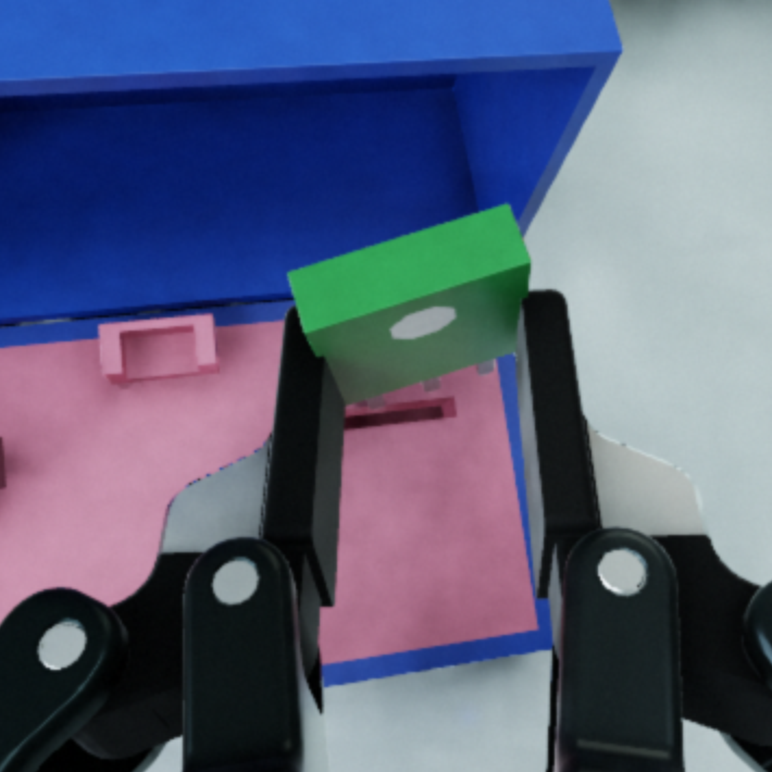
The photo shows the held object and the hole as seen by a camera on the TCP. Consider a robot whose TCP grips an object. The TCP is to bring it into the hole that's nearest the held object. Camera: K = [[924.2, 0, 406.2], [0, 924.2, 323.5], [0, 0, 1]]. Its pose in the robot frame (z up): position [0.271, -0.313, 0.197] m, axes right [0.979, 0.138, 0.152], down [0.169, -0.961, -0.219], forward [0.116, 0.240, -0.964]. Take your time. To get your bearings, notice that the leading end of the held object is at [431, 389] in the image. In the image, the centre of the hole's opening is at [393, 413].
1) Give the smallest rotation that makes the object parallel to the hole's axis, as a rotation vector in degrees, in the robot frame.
[6, 14, 0]
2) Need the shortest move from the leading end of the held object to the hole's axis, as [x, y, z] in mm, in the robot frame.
[-4.6, -3.6, 0.0]
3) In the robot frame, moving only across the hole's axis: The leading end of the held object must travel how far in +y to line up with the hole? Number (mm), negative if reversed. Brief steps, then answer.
Move right ≈ -5.1 mm, along [0.99, 0.14, 0.00]
Move down in the image ≈ 3.0 mm, along [0.14, -0.99, 0.00]
y: -5.1 × 0.14 + 3.0 × -0.99 = -3.7 mm
Answer: -3.7
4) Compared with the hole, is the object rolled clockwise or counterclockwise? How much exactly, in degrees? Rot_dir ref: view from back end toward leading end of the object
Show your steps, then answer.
Across its leading end, its midline runs from [374, 407] to [488, 370]
Matched to the hole, that would run from [372, 398] to [490, 379]
So it's rolled about 9° counterclockwise
Answer: 9° counterclockwise
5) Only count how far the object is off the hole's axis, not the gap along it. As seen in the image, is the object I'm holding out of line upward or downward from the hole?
upward
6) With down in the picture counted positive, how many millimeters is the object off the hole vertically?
-3.0 mm
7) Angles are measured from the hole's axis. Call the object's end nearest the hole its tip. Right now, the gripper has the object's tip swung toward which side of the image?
Right
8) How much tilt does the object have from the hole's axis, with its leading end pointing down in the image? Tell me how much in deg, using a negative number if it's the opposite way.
8
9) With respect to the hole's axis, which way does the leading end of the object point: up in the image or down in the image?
Down
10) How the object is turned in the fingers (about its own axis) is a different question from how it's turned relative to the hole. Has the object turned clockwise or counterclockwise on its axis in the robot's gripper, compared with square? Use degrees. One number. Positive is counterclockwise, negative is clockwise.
16
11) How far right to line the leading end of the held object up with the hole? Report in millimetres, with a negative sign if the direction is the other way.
-5.1
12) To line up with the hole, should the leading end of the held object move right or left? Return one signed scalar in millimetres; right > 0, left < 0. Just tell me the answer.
-5.1
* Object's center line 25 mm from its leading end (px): [422, 343]
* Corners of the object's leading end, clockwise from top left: [373, 402], [486, 366], [490, 375], [375, 412]
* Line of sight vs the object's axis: 17°
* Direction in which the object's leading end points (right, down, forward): [0.08, 0.35, 0.93]
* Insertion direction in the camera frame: [-0.15, 0.22, 0.96]
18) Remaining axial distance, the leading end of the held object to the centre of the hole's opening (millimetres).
Can't tell exactly when looking along the axis: about 3 to 22 mm. A look from the side would settle it.
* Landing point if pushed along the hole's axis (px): [419, 399]
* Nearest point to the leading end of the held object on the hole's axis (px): [403, 404]
